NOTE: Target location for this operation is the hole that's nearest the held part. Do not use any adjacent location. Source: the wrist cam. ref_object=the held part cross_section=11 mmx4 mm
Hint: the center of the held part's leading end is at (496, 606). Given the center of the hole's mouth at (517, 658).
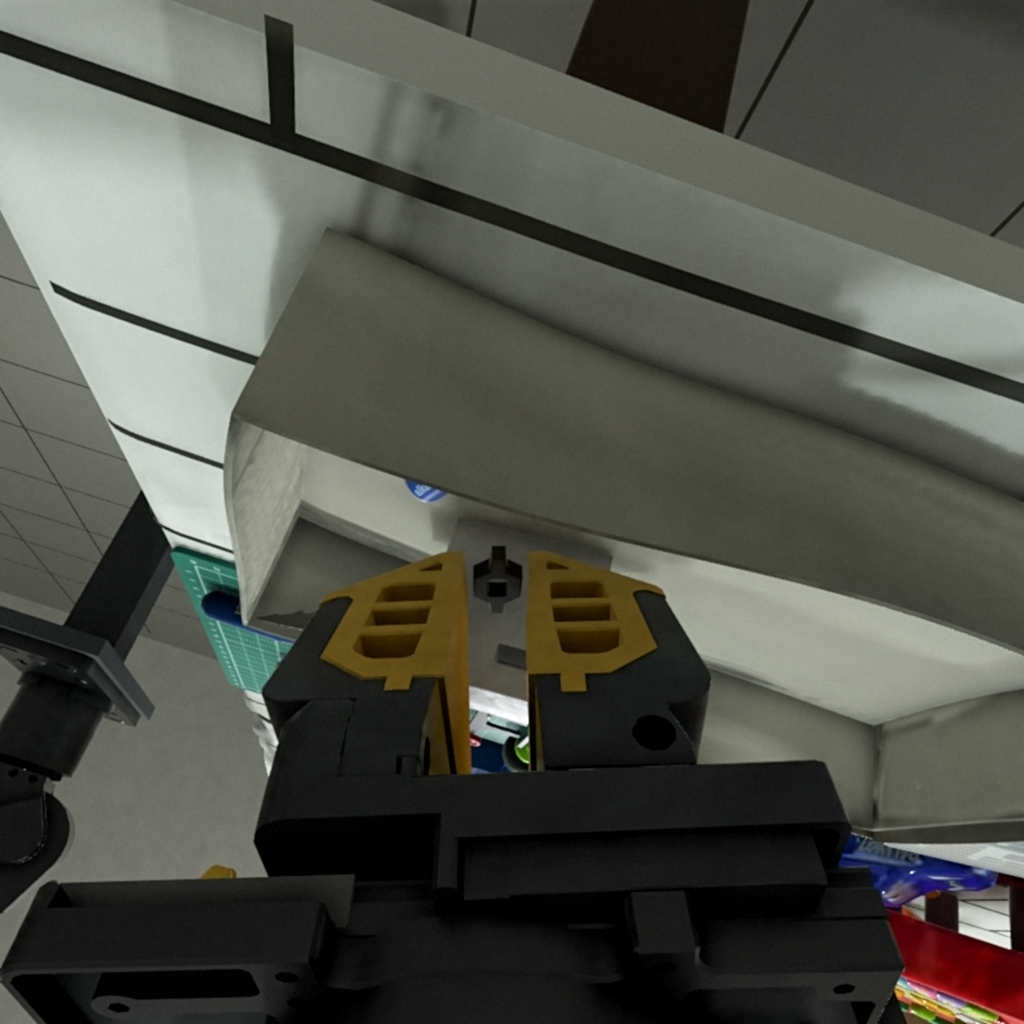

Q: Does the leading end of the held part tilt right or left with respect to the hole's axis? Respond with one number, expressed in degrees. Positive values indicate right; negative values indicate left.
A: 1

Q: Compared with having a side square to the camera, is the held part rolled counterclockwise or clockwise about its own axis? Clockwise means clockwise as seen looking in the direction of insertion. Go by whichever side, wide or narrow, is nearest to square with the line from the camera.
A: Counterclockwise

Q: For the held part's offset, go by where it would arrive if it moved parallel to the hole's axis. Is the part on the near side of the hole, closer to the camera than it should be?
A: No

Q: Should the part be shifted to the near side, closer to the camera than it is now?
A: Yes

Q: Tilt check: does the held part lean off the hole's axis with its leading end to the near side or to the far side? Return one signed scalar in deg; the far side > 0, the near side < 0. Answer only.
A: -7

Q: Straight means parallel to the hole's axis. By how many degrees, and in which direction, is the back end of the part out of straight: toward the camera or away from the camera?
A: 7°, away from the camera

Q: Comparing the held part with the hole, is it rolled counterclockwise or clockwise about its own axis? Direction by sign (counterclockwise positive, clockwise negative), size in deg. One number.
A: 16

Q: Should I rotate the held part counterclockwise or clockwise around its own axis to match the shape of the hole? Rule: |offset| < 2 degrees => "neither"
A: Clockwise
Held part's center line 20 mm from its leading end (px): (498, 562)
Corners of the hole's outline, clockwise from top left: (498, 643), (542, 654), (537, 673), (493, 661)
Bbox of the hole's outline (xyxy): [493, 643, 542, 673]
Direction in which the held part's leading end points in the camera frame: [-0.04, 0.59, 0.81]
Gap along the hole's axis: 29.5 mm
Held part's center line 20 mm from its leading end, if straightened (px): (498, 571)
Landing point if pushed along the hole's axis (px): (493, 648)
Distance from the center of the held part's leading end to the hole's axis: 7.1 mm
